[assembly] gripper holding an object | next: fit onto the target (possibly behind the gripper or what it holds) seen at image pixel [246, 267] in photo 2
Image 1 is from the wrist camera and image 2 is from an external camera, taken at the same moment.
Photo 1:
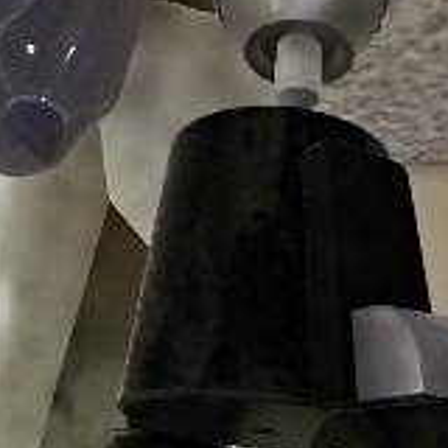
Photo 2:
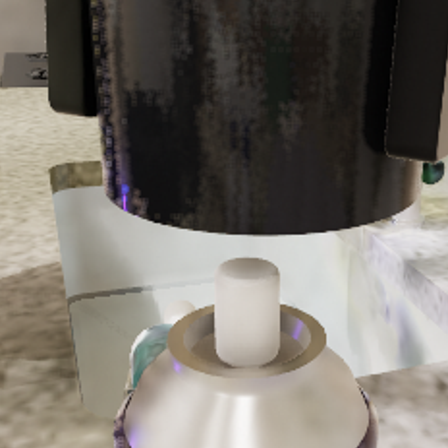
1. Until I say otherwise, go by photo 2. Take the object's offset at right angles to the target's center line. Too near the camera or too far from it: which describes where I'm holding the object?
Too near the camera.
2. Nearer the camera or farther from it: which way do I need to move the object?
Farther from it.
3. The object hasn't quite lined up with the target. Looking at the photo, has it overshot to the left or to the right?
It has overshot to the right.
